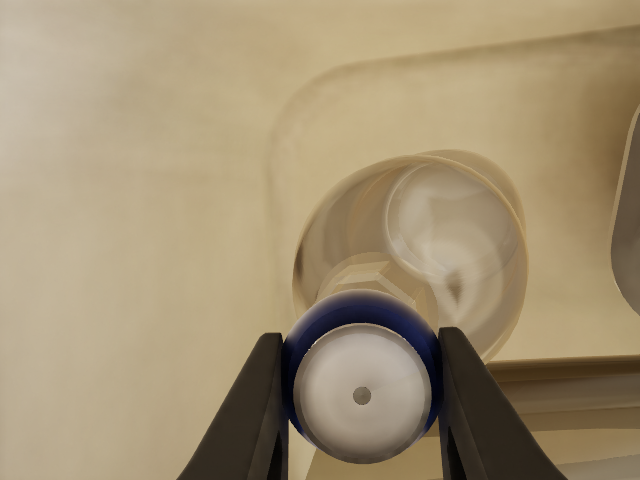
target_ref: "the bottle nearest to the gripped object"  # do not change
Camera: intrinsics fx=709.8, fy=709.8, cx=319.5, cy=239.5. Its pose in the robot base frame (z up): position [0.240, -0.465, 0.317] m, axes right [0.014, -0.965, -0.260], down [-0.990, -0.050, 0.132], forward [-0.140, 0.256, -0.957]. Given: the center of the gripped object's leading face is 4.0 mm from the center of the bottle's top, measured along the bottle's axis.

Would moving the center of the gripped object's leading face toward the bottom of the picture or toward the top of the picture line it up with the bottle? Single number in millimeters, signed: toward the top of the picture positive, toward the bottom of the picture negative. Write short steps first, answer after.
Leading end at (361, 364), bottle at (363, 328)
Gap along the axis ≈ 4.0 mm
Pushed straight on, it lands at (365, 358)
Its miss has a component of 29.1 px toward the bottom of the picture
Scale that way ≈ 5.43 px/mm
Offset = 29.1 / 5.43 = 5.4 mm
So: 5.4
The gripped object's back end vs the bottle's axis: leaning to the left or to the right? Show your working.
Leading end at (361, 364)
30 mm back along its center line: (362, 395)
If it were straight, that would be at (315, 432)
The difference has a component of 45.1 px to the right
At about 7.37 px/mm, that's 45.1 / 7.37 = 6.1 mm
Its back end leans asin(6.1 / 30) = 12° that way, so its leading end points to the left
So: Right
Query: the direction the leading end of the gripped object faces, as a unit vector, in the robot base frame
[-0.18, 0.20, -0.96]
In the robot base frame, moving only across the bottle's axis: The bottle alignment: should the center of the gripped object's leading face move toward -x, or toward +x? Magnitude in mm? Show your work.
Move to the right ≈ -0.4 mm, along [0.01, -1.00, 0.00]
Move toward the bottom of the picture ≈ -5.4 mm, along [-1.00, -0.01, 0.00]
x: -0.4 × 0.01 + -5.4 × -1.0 = 5.4 mm
So: 5.4 mm +x
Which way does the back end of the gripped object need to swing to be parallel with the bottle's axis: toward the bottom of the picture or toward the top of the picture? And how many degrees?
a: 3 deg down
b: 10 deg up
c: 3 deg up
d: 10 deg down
d
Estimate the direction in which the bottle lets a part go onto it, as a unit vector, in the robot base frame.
[0.00, 0.00, -1.00]
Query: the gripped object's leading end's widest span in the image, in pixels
153
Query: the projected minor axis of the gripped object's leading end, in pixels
150
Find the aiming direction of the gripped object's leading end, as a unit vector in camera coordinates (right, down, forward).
[0.05, 0.04, 1.00]
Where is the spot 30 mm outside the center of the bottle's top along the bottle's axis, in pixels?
(320, 383)
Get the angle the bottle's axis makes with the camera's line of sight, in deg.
19
